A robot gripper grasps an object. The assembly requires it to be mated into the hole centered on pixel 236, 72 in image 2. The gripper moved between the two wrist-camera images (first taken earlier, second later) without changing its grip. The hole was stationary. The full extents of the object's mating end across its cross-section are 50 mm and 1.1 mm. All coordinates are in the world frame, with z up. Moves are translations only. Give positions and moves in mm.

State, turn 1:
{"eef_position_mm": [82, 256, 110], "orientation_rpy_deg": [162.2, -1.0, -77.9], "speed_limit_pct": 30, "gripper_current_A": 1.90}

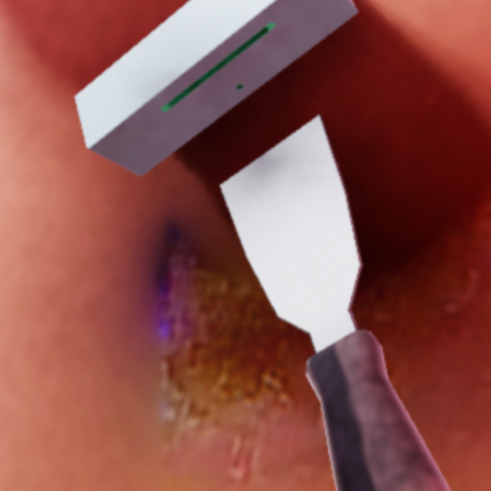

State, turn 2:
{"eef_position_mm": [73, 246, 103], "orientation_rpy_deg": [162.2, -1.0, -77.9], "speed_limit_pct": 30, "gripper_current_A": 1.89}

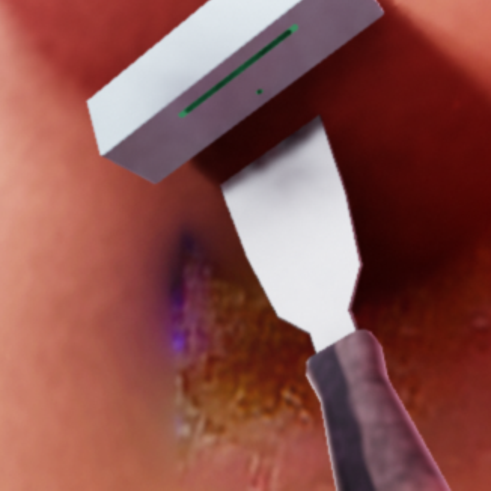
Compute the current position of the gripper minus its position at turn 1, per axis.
[-9, -10, -7]
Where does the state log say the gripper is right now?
[73, 246, 103]
